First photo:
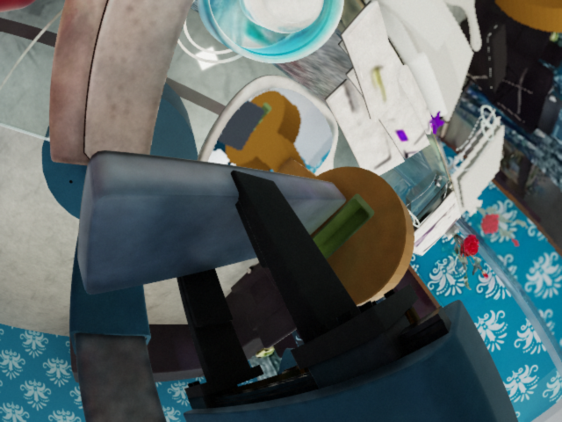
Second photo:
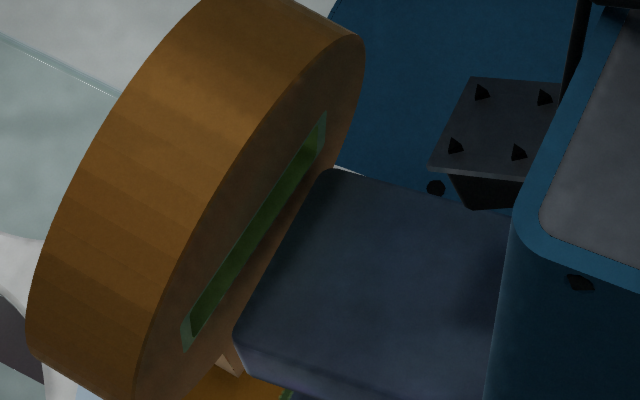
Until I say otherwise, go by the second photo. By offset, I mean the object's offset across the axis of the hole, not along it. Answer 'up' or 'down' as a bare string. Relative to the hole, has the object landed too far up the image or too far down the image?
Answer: down
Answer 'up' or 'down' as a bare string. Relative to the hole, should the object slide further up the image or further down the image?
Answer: up
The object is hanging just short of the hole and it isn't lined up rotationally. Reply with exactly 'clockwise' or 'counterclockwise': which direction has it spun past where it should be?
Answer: clockwise
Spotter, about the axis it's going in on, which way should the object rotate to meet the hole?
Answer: Counterclockwise
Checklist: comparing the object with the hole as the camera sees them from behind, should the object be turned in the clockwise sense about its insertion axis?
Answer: No
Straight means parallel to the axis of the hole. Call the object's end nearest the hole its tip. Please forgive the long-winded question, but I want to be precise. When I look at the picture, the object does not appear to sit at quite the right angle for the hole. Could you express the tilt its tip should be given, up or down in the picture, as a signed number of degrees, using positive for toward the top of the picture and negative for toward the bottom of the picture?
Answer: +12°
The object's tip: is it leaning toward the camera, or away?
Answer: away
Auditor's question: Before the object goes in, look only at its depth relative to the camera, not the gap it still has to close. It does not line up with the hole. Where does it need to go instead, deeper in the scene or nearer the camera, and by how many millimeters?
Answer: Nearer the camera, 20.7 mm
